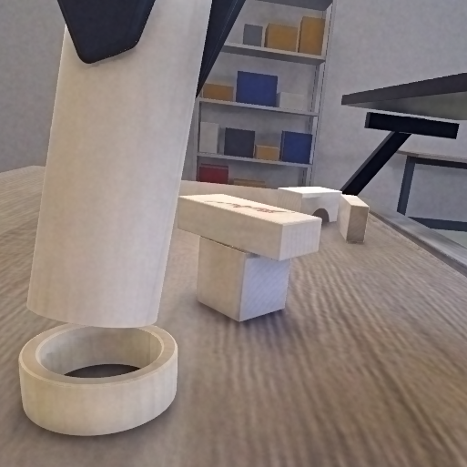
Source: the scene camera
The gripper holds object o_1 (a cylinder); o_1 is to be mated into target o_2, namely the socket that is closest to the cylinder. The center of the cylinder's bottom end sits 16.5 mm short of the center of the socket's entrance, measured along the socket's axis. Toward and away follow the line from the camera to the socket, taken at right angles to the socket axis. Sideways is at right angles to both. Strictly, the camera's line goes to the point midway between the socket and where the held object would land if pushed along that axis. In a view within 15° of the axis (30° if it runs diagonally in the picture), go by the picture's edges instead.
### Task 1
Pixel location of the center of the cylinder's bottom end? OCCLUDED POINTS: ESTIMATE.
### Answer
(95, 311)

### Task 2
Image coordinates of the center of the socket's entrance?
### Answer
(103, 346)

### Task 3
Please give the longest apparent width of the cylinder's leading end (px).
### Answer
130 px

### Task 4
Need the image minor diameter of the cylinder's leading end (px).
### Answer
27 px

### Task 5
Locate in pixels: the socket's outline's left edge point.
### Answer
(36, 350)

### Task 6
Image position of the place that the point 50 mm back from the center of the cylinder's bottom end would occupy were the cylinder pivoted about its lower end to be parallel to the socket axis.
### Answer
(88, 96)

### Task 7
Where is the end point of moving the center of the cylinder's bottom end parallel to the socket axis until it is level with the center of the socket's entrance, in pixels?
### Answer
(97, 369)

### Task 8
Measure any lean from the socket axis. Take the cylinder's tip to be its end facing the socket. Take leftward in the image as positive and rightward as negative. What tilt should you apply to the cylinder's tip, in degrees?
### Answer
-9.5°

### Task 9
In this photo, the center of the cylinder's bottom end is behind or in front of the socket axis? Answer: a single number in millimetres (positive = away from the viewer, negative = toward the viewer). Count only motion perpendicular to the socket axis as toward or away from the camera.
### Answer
-13

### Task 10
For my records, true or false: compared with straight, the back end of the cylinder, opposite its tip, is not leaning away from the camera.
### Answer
False

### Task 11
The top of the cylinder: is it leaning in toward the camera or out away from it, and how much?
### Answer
Out away from the camera, 9.9 degrees
